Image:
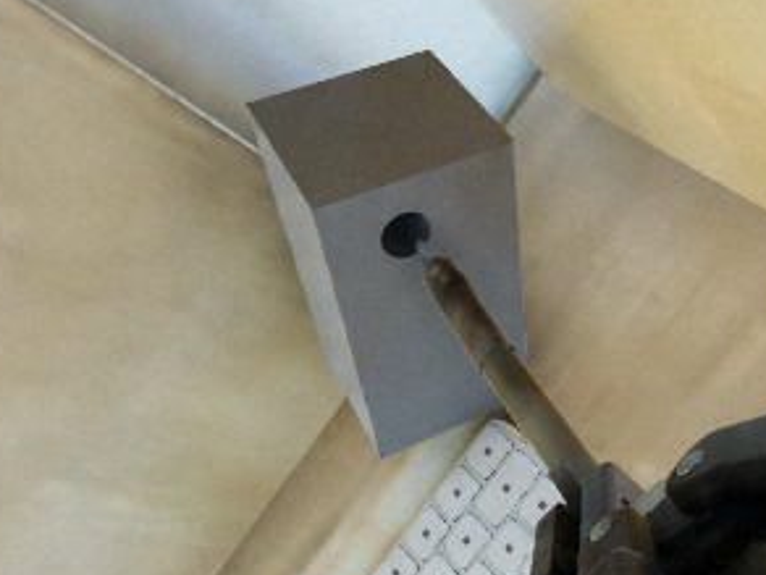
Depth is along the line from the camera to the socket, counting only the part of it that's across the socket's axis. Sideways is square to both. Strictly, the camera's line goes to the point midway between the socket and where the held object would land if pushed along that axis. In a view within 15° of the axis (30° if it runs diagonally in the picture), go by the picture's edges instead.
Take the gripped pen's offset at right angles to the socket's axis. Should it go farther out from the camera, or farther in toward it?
Farther out from the camera, 4.0 mm.

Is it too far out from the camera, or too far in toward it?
Too far in toward the camera, 4.0 mm.
